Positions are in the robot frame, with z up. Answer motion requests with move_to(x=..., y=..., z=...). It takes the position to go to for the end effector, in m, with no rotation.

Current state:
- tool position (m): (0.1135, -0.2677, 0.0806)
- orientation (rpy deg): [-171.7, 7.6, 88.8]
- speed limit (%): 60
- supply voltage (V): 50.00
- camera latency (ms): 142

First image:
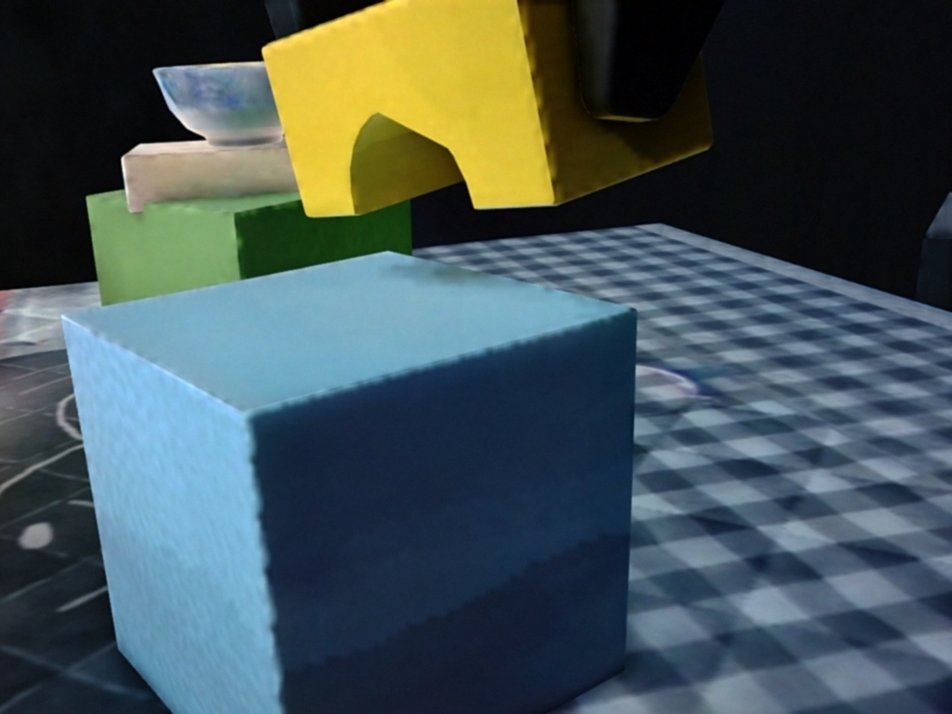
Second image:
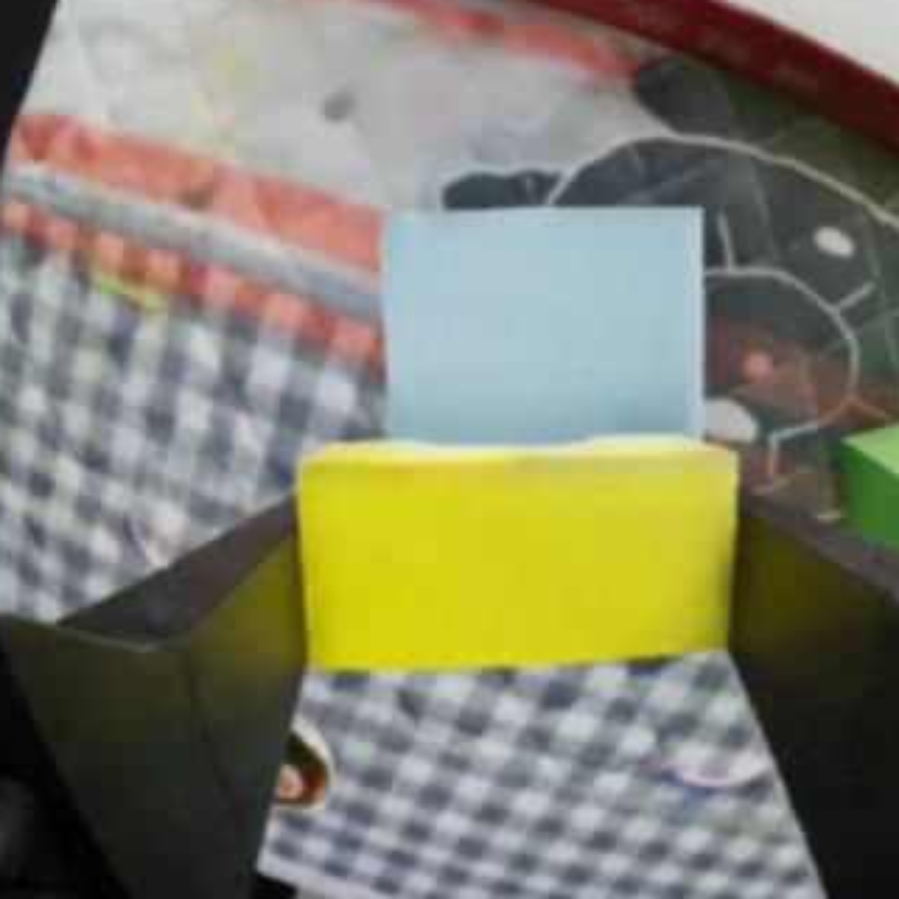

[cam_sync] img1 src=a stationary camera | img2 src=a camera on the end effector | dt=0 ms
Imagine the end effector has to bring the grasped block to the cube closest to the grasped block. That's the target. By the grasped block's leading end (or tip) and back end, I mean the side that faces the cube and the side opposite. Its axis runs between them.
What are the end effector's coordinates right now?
(0.1135, -0.2677, 0.0806)
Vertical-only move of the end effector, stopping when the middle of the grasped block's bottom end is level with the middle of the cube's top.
move_to(x=0.1135, y=-0.2677, z=0.0656)
